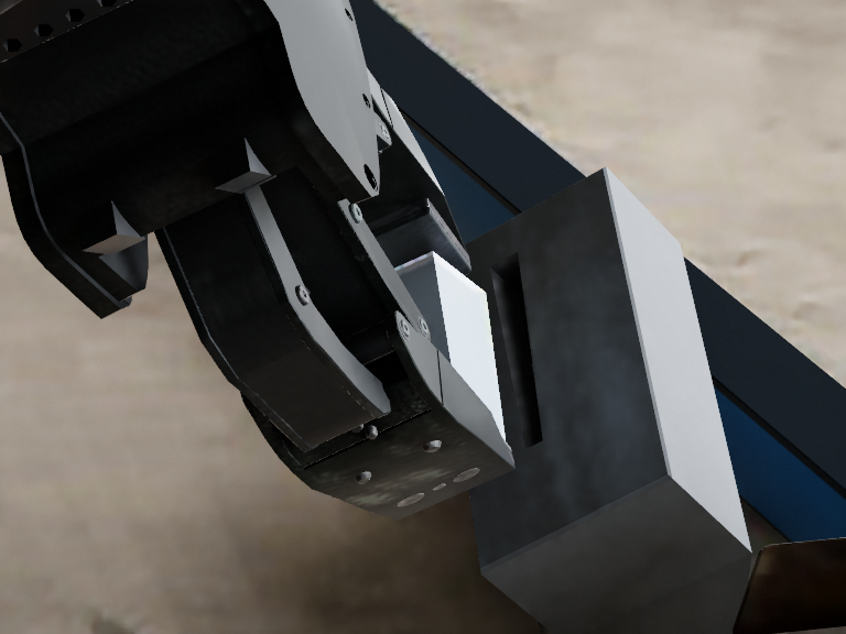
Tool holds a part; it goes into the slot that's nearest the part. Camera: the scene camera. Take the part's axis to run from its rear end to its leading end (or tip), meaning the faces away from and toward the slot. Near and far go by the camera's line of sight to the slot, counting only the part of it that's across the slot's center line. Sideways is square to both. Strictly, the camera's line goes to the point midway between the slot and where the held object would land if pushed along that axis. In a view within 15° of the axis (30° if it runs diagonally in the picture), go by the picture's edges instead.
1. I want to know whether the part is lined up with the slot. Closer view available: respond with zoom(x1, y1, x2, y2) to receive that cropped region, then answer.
zoom(200, 134, 700, 634)
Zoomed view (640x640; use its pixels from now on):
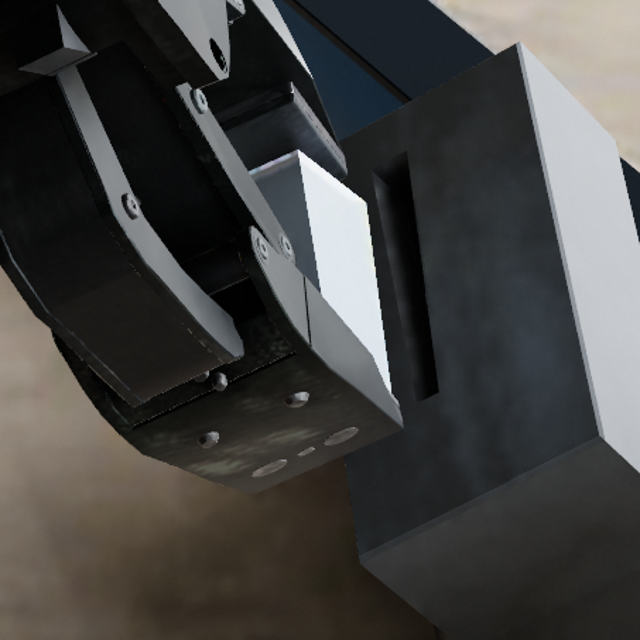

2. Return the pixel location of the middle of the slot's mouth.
(411, 273)

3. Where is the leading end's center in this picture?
(378, 310)

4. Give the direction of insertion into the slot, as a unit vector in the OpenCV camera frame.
[0.56, 0.51, 0.65]

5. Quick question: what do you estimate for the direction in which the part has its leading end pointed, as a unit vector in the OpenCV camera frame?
[0.57, 0.52, 0.64]

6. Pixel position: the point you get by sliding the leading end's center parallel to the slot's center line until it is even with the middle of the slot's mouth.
(427, 355)

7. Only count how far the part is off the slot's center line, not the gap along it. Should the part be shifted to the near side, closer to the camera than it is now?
No

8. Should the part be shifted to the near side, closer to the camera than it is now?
No

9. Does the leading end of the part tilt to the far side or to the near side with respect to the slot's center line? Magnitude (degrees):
near side, 1°

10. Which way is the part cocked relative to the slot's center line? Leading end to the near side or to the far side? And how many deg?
near side, 1°
